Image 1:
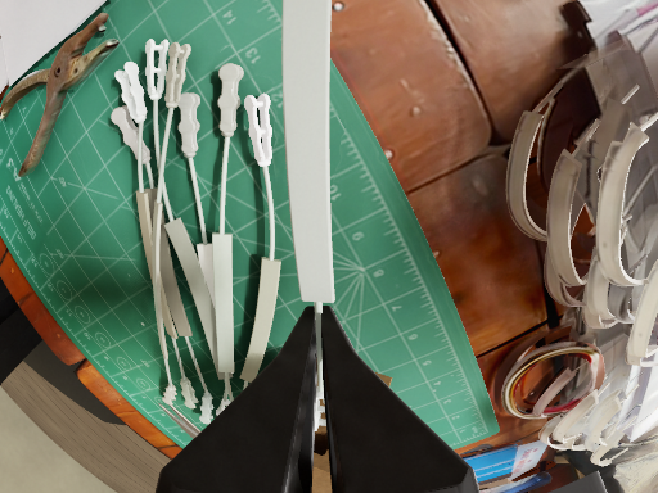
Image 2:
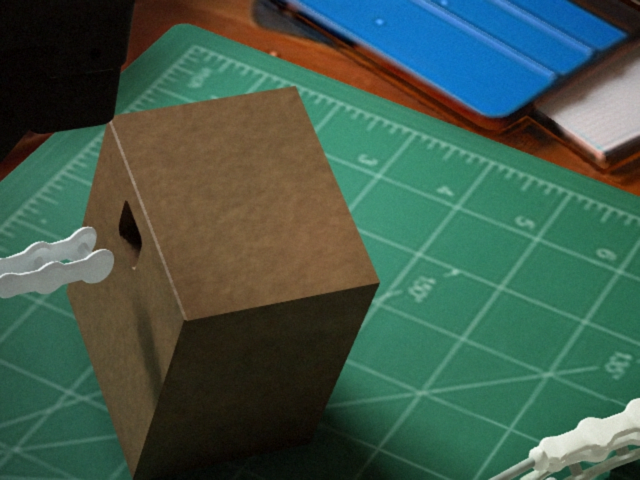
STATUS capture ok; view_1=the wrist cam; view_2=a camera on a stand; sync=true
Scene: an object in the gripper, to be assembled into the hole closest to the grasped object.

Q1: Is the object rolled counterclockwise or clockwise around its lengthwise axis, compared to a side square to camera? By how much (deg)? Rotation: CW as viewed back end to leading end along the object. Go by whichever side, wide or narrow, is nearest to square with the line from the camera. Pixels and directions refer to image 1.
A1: 18° clockwise
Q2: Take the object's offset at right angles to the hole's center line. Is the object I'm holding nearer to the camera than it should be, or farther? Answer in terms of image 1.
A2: It's farther than it should be.
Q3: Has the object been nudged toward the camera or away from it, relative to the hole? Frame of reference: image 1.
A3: Away from it
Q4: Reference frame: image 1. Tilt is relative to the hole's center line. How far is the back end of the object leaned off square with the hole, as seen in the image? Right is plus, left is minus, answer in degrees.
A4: -11°
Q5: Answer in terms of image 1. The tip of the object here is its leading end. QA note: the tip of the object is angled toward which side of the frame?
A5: Right
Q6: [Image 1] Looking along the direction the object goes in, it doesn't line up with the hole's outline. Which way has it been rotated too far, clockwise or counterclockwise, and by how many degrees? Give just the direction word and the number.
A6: counterclockwise 11
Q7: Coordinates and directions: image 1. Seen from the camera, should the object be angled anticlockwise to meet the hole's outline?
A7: No
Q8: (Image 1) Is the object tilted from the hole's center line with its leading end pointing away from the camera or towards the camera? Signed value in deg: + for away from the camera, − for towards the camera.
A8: 10
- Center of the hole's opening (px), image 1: (317, 441)
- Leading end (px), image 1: (325, 426)
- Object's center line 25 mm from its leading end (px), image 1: (321, 400)
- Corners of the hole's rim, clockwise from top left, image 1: (310, 426), (334, 435), (324, 456), (298, 446)
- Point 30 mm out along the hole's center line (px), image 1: (327, 405)
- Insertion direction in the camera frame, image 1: [-0.17, 0.89, 0.41]
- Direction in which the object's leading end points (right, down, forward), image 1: [0.05, 0.85, 0.53]
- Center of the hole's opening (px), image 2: (129, 235)
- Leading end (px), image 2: (104, 252)
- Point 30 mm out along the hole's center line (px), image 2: (4, 258)
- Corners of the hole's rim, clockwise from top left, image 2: (125, 196), (143, 242), (134, 274), (117, 229)
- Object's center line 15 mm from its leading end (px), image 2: (48, 264)
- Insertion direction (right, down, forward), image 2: [0.91, -0.17, 0.37]
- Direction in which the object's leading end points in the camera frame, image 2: [0.79, -0.19, 0.58]
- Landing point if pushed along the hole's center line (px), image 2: (124, 248)
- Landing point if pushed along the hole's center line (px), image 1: (323, 432)
